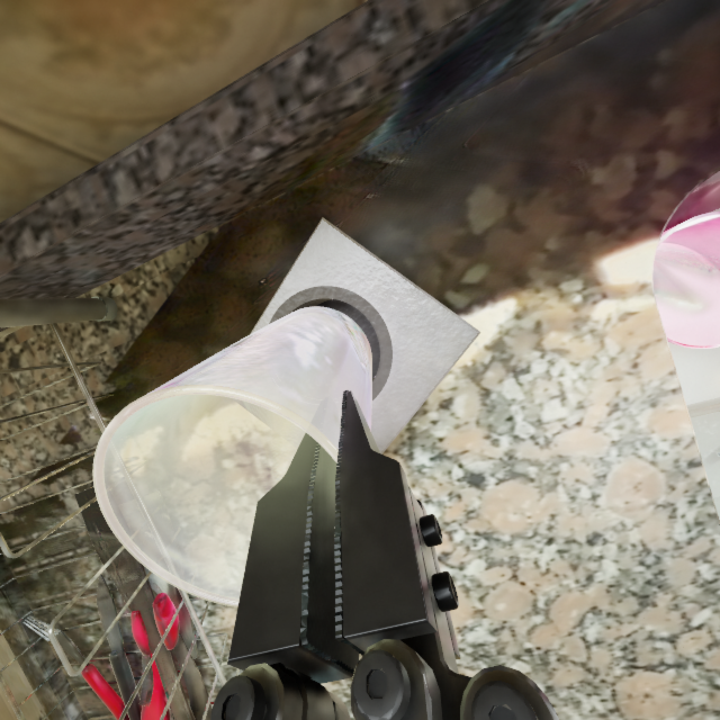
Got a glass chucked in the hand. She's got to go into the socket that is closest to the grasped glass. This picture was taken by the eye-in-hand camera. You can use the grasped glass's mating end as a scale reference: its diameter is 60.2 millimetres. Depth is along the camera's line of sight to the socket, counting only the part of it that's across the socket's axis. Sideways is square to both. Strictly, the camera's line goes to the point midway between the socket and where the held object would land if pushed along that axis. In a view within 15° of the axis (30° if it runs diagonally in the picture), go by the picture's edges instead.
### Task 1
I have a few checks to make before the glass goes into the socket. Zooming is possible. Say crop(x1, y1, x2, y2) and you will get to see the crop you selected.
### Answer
crop(70, 270, 400, 600)
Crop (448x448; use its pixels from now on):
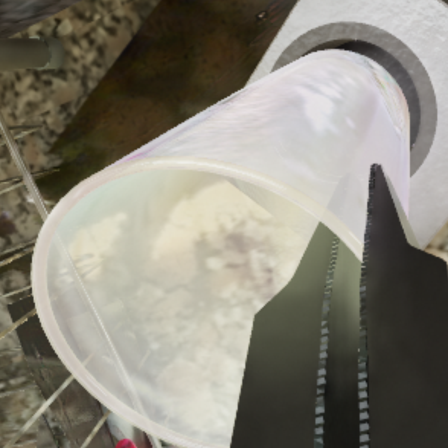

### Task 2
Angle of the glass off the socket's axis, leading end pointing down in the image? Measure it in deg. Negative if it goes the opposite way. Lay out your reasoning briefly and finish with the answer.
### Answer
Leading end at [340, 117]
50 mm back along its center line: [305, 175]
If it were straight, that would be at [292, 143]
The difference has a component of 34.5 px down in the image
At about 3.39 px/mm, that's 34.5 / 3.39 = 10.2 mm
Its rear end leans asin(10.2 / 50) = 12° that way, so its leading end points up in the image
So: -12
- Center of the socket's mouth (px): [347, 113]
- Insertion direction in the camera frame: [0.17, -0.16, 0.97]
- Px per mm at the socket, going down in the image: 2.4
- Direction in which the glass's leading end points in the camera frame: [0.11, -0.36, 0.93]
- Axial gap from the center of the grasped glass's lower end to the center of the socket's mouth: 12.3 mm
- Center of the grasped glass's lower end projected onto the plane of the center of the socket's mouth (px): [348, 112]
